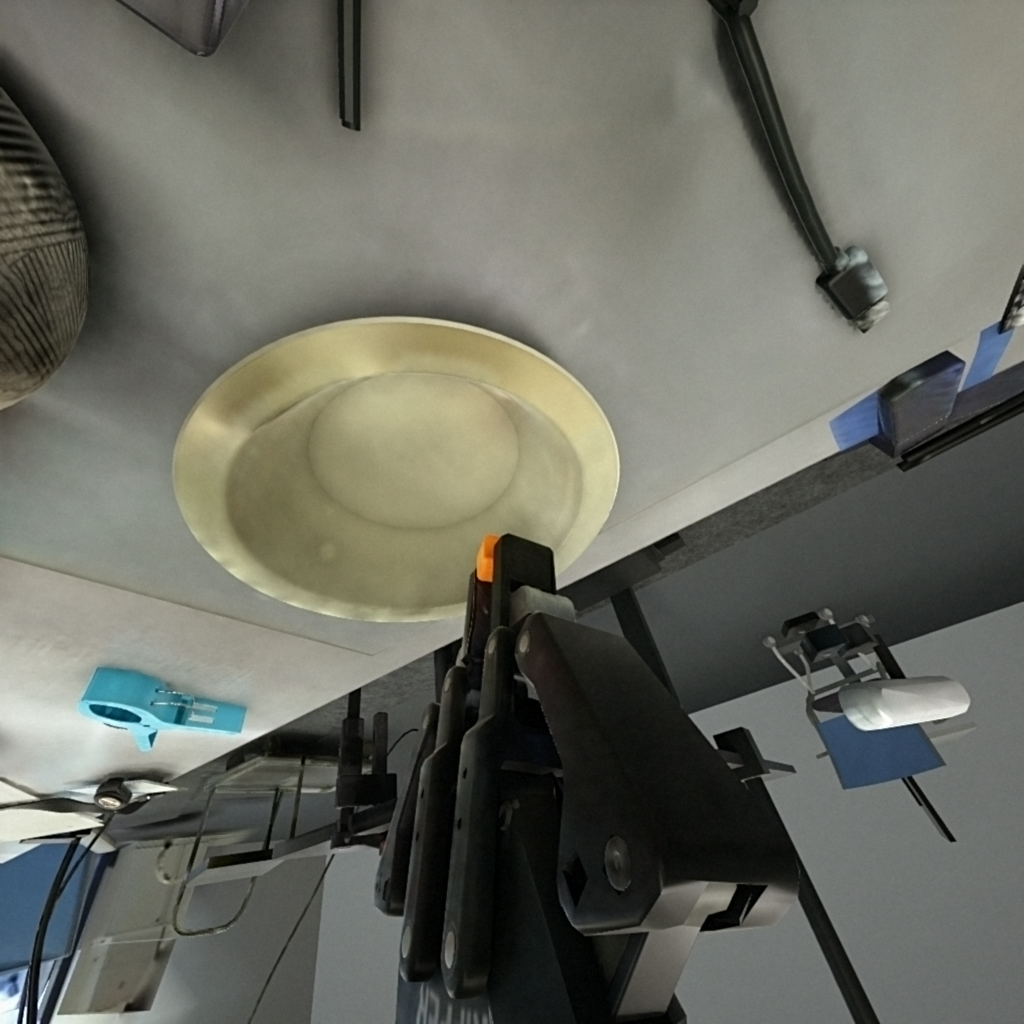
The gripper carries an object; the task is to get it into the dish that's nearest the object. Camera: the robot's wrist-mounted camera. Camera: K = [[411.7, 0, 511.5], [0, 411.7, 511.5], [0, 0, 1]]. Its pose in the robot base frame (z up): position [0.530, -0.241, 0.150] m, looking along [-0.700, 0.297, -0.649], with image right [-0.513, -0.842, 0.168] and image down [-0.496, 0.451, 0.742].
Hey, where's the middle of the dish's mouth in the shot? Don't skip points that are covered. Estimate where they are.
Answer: [423, 524]

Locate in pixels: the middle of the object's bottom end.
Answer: [505, 547]

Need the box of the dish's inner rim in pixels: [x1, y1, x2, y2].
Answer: [229, 373, 584, 607]

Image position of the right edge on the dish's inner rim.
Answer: [582, 505]

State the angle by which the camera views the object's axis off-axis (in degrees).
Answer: 55.4

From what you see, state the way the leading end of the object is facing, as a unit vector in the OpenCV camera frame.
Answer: [-0.13, -0.76, 0.63]

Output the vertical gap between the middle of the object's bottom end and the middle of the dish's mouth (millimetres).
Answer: 12.7

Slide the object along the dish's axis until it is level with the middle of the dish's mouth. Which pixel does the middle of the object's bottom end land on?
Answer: [500, 522]

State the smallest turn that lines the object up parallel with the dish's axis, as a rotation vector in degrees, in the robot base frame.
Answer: [3, 0, 0]

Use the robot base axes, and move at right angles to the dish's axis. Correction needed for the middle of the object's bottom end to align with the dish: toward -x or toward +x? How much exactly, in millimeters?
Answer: 20.3 mm +x

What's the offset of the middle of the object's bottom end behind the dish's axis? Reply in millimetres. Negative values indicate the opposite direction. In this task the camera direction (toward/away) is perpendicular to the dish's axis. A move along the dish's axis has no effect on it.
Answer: +4.8

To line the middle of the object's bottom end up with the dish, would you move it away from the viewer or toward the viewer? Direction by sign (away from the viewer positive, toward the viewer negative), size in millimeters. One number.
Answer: -4.8

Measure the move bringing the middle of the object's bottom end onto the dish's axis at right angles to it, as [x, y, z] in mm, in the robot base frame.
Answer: [20.3, 23.3, 0.0]

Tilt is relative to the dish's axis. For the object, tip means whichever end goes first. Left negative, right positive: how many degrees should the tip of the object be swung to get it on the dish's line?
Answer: -2.4°

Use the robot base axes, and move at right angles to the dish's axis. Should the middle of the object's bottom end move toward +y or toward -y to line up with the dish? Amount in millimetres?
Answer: 23.3 mm +y

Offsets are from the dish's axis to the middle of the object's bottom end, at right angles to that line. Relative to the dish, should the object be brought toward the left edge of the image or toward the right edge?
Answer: It should be brought toward the left edge.

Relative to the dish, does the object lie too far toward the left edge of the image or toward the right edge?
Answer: It lies too far toward the right edge.

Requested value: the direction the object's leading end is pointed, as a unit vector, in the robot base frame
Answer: [0.00, -0.05, -1.00]
